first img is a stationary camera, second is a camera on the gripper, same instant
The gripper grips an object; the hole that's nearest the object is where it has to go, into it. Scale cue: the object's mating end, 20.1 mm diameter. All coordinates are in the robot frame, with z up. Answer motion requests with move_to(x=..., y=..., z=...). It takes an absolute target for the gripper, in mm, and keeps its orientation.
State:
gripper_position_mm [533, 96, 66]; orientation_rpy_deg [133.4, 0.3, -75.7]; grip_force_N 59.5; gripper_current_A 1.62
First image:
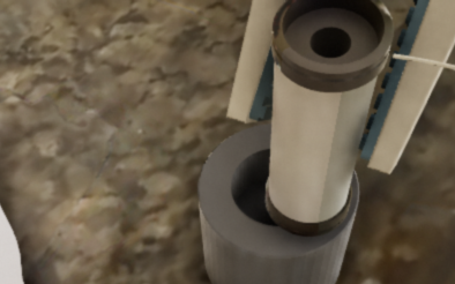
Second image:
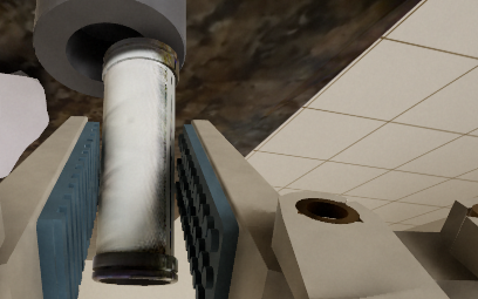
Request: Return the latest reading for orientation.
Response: [133.4, 0.3, -75.7]
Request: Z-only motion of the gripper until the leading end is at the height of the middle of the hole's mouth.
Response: move_to(x=533, y=96, z=66)
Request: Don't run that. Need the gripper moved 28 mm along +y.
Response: move_to(x=533, y=124, z=66)
